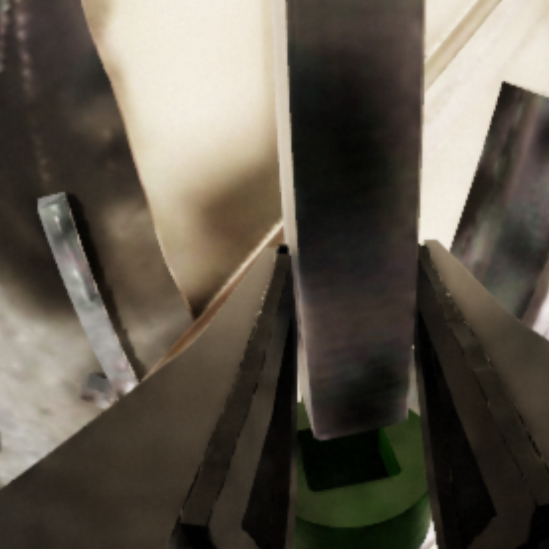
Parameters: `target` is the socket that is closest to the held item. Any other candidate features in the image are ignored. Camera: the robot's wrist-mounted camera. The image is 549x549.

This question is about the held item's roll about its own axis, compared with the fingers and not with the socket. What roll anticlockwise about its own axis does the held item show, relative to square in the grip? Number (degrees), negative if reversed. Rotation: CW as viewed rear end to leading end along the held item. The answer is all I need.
13.8
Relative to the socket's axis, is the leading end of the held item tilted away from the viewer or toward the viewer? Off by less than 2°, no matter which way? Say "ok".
ok
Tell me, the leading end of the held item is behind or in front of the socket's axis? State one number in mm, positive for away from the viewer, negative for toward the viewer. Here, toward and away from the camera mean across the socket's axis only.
4.7
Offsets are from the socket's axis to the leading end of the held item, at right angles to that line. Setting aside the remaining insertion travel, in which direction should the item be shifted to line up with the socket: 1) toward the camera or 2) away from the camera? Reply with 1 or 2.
1
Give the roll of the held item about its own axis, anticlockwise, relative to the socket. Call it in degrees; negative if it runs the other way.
1.4
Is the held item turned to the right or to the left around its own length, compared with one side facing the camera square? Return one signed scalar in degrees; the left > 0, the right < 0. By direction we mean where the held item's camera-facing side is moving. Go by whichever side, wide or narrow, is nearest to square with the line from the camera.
-14.3
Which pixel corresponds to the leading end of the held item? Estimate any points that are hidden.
[351, 401]
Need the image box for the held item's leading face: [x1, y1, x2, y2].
[298, 365, 409, 441]
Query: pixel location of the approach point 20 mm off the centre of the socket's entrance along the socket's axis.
[343, 400]
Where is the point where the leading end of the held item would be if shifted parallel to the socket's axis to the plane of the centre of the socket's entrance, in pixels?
[353, 438]
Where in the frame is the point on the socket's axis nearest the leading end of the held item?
[344, 416]
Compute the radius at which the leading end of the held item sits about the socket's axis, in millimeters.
5.0 mm
